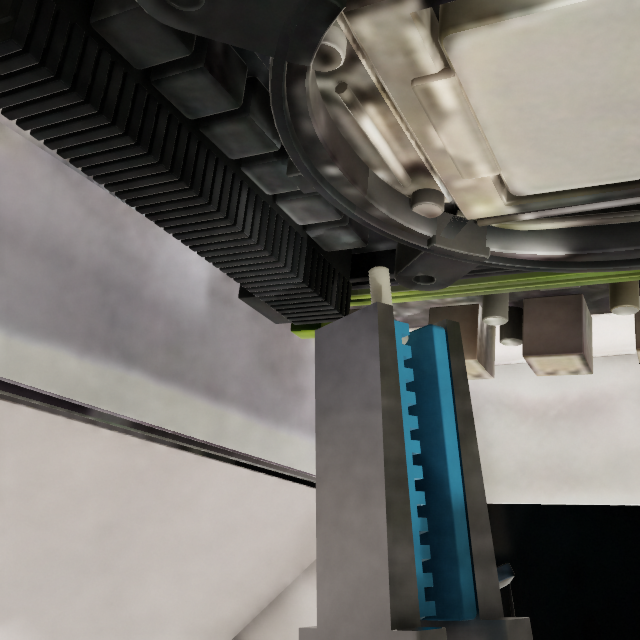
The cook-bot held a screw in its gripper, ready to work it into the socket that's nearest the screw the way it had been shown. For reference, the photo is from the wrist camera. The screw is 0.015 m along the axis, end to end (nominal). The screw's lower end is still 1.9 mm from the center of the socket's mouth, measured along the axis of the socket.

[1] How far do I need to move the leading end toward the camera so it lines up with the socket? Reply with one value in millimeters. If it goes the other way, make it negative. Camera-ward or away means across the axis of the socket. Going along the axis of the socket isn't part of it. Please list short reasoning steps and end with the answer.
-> Leading end at (378, 269), socket at (424, 280)
Gap along the axis ≈ 1.9 mm
Pushed straight in, it lands at (379, 260)
Its miss has a component of 17.5 px toward the camera
Scale that way ≈ 2.13 px/mm
Offset = 17.5 / 2.13 = 8.2 mm
So: -8.2
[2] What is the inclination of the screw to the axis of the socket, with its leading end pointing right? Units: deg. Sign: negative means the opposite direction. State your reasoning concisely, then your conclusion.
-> Leading end at (378, 269)
10 mm back along its center line: (383, 318)
If it were straight, that would be at (374, 318)
The difference has a component of 8.4 px right
At about 5.47 px/mm, that's 8.4 / 5.47 = 1.5 mm
Its rear end leans asin(1.5 / 10) = 9° that way, so its leading end points left
So: -9
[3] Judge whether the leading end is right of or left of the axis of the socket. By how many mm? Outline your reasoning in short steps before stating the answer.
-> Leading end at (378, 269), socket at (424, 280)
Gap along the axis ≈ 1.9 mm
Pushed straight in, it lands at (379, 260)
Its miss has a component of 46.2 px left
Scale that way ≈ 5.2 px/mm
Offset = 46.2 / 5.2 = 8.9 mm
So: left, 8.9 mm
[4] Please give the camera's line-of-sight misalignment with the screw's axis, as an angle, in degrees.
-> 66°
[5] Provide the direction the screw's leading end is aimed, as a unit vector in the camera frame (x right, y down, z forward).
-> [-0.06, -0.94, 0.35]
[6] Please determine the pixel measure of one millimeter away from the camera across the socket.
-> 2.0
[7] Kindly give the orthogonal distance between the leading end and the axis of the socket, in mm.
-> 12.1 mm
